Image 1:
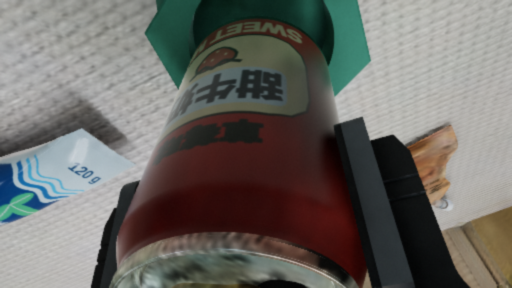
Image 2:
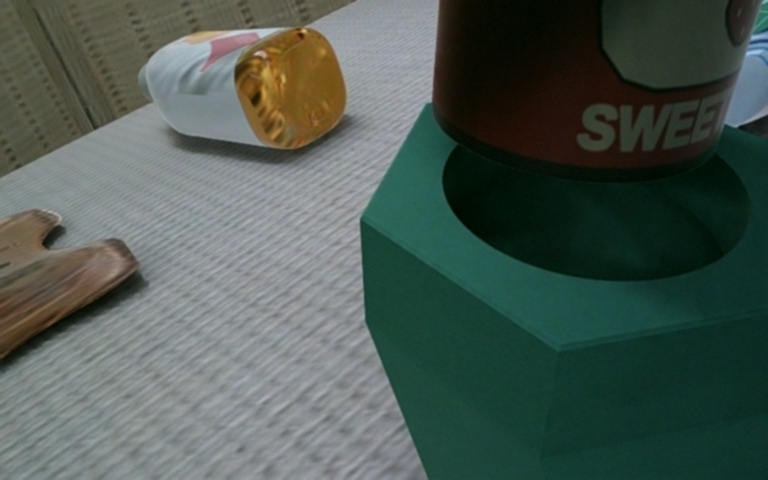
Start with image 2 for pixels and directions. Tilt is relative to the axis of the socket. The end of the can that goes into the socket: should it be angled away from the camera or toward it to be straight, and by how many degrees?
Away from the camera, 6°

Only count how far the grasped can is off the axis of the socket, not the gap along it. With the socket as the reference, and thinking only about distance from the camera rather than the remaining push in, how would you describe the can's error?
Further from the camera than the target

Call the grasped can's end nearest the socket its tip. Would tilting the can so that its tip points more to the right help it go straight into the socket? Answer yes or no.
yes

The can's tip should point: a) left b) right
b

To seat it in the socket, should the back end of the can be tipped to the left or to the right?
left

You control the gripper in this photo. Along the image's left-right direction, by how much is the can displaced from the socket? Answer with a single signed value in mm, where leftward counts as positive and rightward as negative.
+5.7 mm

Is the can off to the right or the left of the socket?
It's off to the left.
